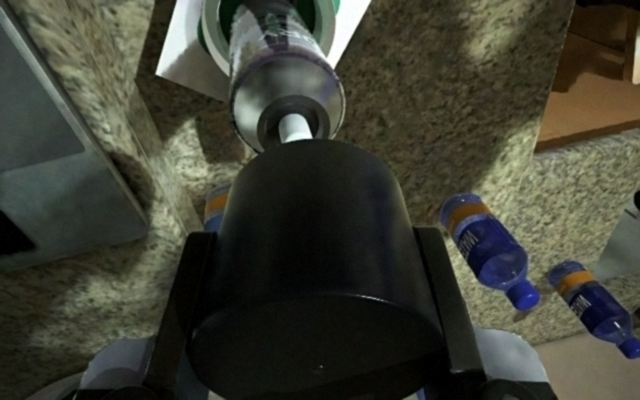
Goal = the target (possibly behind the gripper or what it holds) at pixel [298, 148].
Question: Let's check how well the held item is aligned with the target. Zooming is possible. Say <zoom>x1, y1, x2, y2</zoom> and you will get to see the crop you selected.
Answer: <zoom>160, 100, 440, 380</zoom>
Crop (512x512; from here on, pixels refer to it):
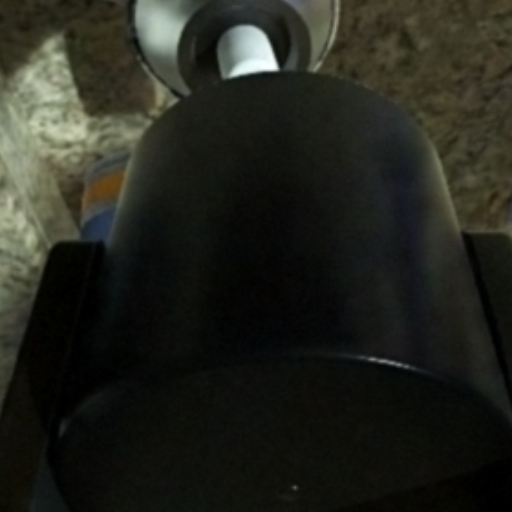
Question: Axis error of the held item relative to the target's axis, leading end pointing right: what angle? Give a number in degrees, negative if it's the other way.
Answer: +10
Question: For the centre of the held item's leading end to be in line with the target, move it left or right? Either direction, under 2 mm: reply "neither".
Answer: neither
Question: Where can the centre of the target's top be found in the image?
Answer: [253, 88]
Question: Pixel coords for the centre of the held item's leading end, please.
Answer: [284, 206]
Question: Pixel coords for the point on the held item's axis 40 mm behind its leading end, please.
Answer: [287, 435]
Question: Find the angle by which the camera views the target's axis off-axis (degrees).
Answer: 31 degrees
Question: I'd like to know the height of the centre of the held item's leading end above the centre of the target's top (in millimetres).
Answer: 37.8 mm
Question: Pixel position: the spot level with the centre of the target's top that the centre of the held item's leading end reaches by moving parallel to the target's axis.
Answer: [253, 87]
